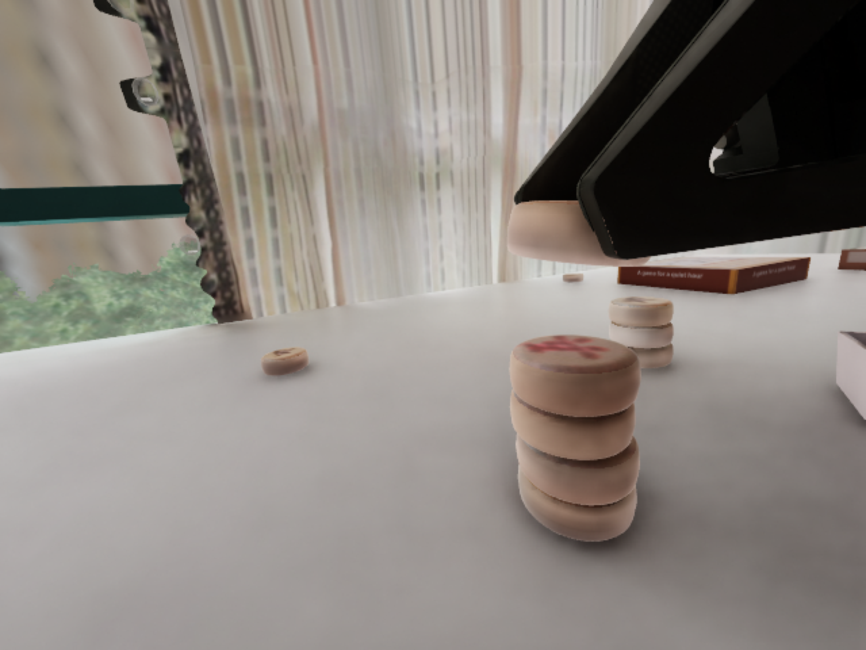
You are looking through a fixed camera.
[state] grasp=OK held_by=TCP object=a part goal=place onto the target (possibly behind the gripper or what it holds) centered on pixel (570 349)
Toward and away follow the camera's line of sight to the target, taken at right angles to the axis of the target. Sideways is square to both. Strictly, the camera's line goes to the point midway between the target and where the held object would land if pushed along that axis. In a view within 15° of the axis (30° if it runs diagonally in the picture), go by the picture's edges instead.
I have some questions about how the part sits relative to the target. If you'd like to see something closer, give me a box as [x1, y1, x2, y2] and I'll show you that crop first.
[390, 130, 700, 440]
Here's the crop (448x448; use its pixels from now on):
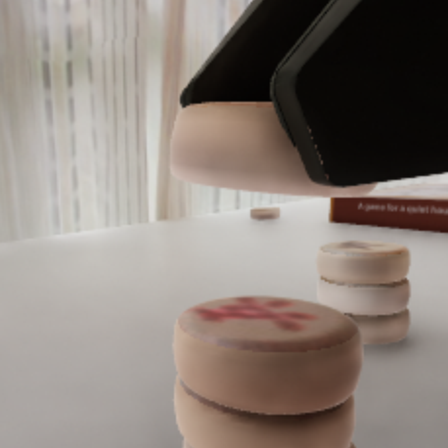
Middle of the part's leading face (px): [263, 186]
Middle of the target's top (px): [261, 316]
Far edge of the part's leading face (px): [263, 181]
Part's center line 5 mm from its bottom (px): [270, 149]
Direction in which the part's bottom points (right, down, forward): [-0.06, 0.95, 0.30]
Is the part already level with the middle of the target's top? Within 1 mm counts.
No
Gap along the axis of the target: 20 mm
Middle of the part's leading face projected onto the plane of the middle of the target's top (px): [261, 321]
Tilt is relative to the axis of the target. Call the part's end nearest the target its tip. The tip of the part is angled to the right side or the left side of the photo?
It is angled to the left side.
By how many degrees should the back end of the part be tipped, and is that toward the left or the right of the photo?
9°, toward the left.
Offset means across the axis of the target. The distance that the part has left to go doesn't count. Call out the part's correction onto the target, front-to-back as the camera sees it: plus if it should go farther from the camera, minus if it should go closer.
+2 mm
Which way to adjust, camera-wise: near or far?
Far.
